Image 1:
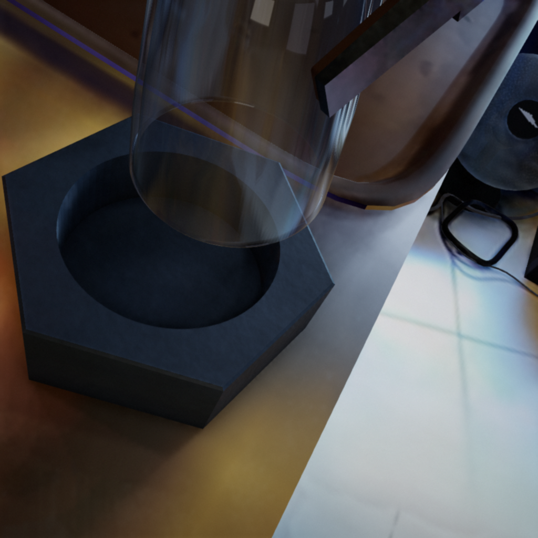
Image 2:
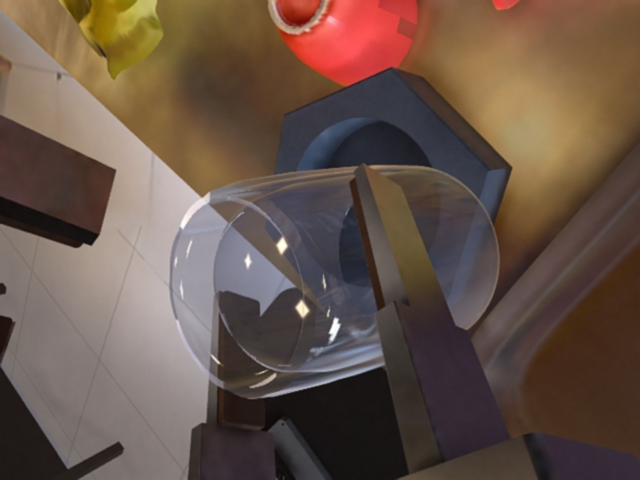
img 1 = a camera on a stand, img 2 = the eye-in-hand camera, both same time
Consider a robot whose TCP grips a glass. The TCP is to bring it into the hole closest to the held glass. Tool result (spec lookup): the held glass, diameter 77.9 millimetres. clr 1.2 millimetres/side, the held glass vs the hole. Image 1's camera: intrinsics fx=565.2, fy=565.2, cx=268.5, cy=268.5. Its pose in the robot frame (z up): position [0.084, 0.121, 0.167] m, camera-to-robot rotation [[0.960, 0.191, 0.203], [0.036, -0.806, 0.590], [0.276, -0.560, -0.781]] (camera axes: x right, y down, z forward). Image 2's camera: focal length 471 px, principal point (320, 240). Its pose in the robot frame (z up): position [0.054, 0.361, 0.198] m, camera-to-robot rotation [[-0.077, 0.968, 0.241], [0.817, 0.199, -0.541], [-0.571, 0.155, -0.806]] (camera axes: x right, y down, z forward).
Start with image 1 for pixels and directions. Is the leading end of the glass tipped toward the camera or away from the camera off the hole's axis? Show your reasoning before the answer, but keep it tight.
Leading end at (230, 168)
50 mm back along its center line: (252, 62)
If it were straight, that would be at (265, 60)
The difference has a component of 5.1 px toward the camera
At about 1.79 px/mm, that's 5.1 / 1.79 = 2.8 mm
Its tail end leans asin(2.8 / 50) = 3° that way, so its leading end points away from the camera
Final answer: Away
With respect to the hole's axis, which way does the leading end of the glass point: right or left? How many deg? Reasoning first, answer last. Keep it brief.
Leading end at (230, 168)
50 mm back along its center line: (252, 62)
If it were straight, that would be at (265, 60)
The difference has a component of 11.8 px left
At about 3.12 px/mm, that's 11.8 / 3.12 = 3.8 mm
Its tail end leans asin(3.8 / 50) = 4° that way, so its leading end points right
Final answer: Right, 4°
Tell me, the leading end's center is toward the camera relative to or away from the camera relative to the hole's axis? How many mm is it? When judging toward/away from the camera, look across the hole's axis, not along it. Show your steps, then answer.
Image 1: leading end at (230, 168), hole at (174, 231)
Image 2: leading end at (409, 255), hole at (358, 204)
Let g be the gap along the axis, d the offset away from image 1's camera, and s the offset to the right in image 1
s ≈ 13.9 mm
In image 1 it looks 29.3 mm out along the axis: 0.63 g + 0.78 d - 0.04 s = 29.3
In image 2 it looks -17.7 mm out along the axis: 0.51 g - 0.79 d + 0.35 s = -17.7
Solving: g = 6.7 mm, d = 32.9 mm
Final answer: Away, 32.9 mm
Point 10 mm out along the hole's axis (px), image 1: (178, 213)
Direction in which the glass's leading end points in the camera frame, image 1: [-0.20, 0.53, 0.82]
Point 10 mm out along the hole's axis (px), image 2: (347, 206)
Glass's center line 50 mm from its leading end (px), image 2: (345, 269)
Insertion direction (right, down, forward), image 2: [0.57, -0.16, 0.81]
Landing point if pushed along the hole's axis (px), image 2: (415, 253)
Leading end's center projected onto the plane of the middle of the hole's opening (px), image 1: (227, 179)
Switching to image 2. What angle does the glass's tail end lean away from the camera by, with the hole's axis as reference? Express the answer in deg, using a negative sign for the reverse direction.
1
